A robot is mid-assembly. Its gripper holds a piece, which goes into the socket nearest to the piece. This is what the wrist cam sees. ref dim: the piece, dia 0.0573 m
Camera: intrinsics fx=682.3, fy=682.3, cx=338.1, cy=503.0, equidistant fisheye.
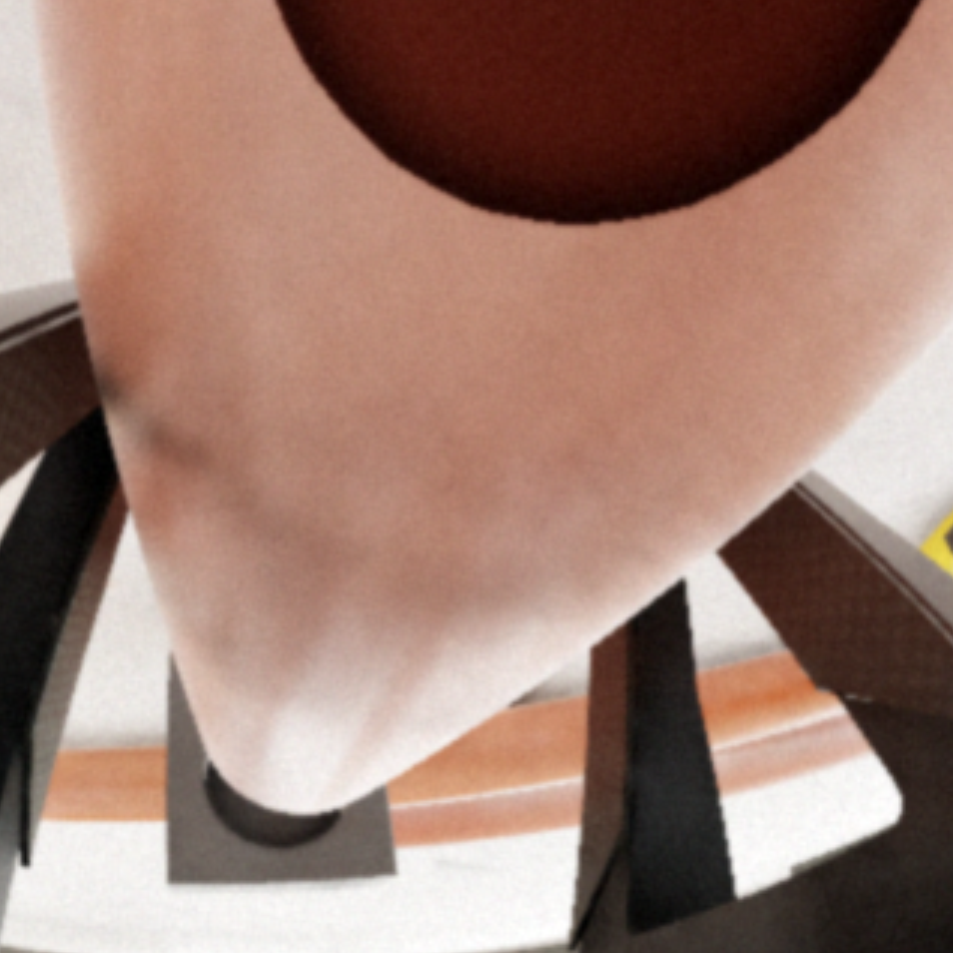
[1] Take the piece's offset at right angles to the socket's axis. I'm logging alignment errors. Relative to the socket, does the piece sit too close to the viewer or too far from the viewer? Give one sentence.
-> It sits too close to the viewer.
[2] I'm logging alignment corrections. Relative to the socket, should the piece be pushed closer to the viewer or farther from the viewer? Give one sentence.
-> It should be pushed farther from the viewer.
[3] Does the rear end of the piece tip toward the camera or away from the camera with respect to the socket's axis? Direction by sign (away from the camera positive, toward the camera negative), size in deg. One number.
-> -11
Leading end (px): [302, 711]
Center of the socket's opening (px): [277, 776]
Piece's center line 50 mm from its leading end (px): [321, 659]
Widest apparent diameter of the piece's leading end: 206 px
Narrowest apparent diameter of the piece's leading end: 197 px
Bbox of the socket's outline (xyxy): [203, 709, 350, 847]
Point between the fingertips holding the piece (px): [405, 379]
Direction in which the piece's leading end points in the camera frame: [-0.13, 0.50, 0.86]
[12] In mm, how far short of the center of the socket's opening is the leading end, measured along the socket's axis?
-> Hard to tell at this size: roughly 87 to 116 mm. A closer look would help.
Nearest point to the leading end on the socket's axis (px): [310, 675]
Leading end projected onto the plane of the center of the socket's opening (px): [271, 802]
